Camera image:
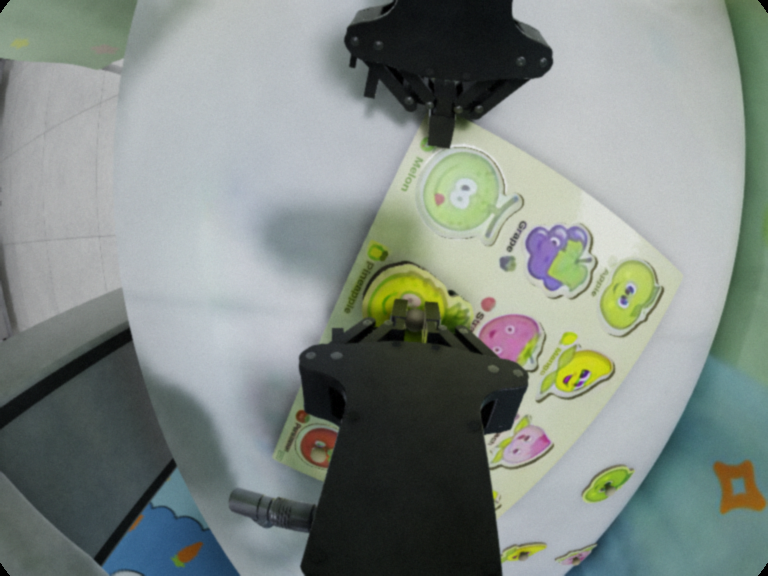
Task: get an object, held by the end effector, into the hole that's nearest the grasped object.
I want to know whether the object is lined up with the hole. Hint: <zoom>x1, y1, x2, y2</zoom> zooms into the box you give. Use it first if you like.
<zoom>320, 200, 510, 390</zoom>
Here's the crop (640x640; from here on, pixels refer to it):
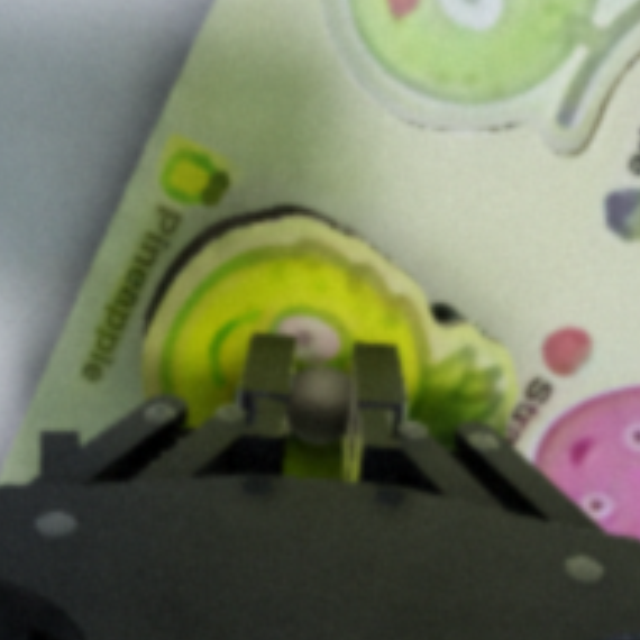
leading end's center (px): x=329, y=383
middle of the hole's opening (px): x=315, y=365
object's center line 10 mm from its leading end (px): x=329, y=402
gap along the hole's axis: 13.2 mm
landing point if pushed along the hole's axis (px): x=328, y=358

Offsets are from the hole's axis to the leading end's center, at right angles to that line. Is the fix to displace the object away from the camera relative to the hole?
Yes

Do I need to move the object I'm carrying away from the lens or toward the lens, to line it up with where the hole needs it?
I need to move it away from the lens.

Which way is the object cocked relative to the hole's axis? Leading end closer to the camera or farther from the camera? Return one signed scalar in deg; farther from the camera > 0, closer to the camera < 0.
2
